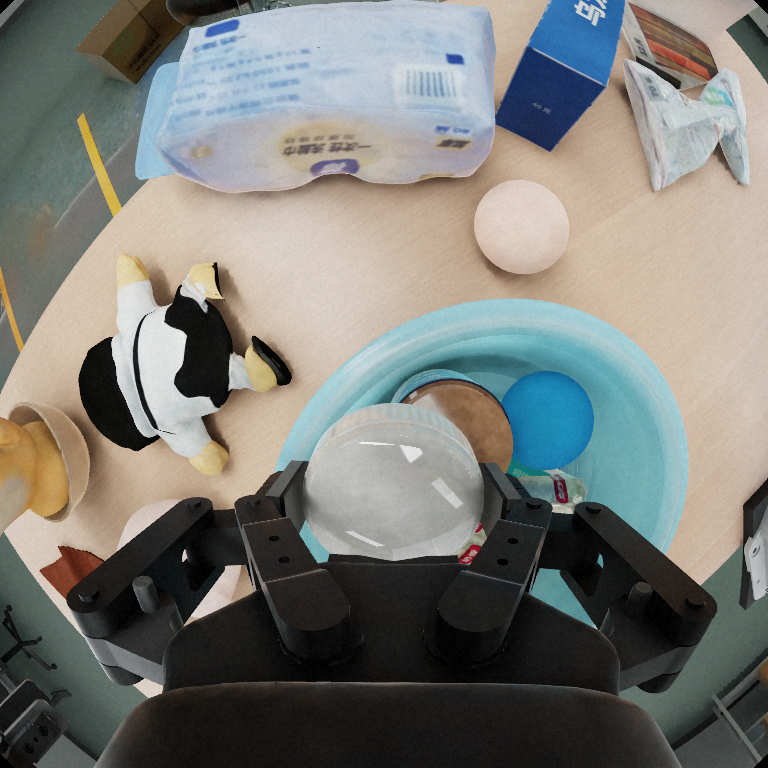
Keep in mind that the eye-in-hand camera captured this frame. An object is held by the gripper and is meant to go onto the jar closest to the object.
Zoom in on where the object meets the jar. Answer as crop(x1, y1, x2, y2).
crop(240, 300, 590, 650)
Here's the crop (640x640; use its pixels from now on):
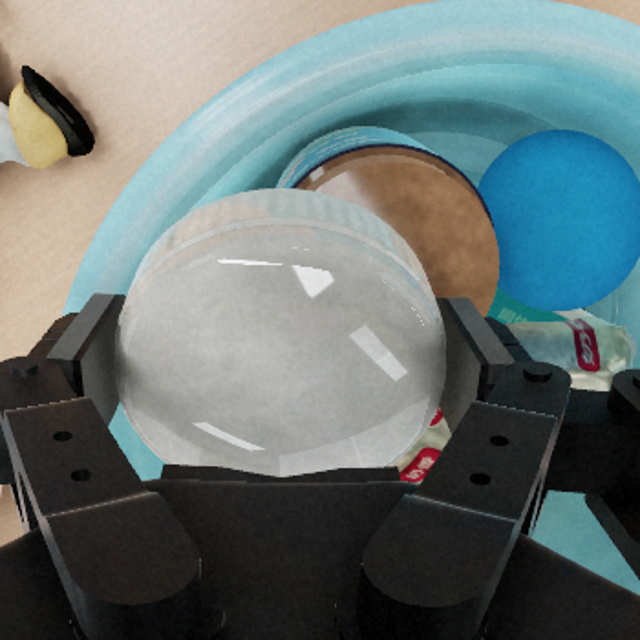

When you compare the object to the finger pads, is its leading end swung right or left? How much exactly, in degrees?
0°

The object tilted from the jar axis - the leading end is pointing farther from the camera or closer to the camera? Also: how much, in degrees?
11° closer

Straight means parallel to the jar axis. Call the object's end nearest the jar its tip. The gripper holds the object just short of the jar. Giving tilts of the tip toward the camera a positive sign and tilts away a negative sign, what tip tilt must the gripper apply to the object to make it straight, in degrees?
-11°

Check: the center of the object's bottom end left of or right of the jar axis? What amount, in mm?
28.9 mm left

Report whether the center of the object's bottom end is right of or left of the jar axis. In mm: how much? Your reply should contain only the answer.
28.9 mm left
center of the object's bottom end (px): (280, 329)
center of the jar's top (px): (389, 276)
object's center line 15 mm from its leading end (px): (280, 369)
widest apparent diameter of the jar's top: 231 px
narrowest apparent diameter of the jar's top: 213 px
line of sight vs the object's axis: 34°
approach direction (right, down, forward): [0.04, -0.14, 0.99]
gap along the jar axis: 28.5 mm
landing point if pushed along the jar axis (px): (281, 288)
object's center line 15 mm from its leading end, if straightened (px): (279, 357)
